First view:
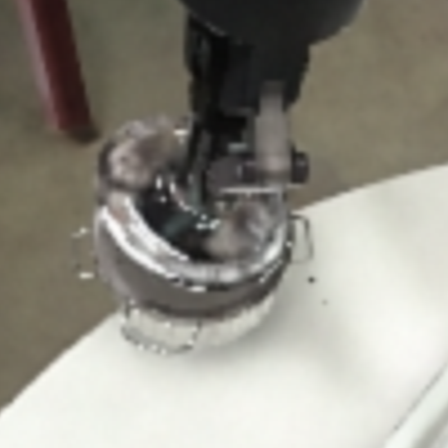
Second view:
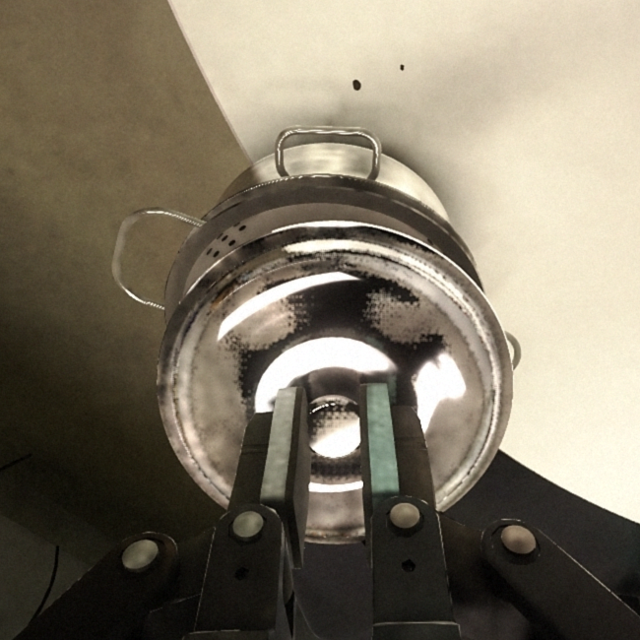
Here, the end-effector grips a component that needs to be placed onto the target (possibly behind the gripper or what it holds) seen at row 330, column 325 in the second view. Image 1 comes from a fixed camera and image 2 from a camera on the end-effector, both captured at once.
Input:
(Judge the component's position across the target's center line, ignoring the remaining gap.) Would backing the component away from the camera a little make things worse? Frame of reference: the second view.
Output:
No
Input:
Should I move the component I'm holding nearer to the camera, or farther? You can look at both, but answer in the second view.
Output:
I should move it farther.
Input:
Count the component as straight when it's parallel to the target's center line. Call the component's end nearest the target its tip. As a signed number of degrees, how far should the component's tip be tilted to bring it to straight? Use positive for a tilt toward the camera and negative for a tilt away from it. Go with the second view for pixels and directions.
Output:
+21°
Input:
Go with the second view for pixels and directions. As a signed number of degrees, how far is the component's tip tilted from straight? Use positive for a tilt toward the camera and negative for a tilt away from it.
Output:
-21°
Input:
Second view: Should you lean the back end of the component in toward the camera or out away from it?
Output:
away
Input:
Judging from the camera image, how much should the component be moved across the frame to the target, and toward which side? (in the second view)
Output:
4.0 mm toward the left
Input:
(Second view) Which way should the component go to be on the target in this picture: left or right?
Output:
left
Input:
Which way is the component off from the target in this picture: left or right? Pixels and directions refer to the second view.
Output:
right
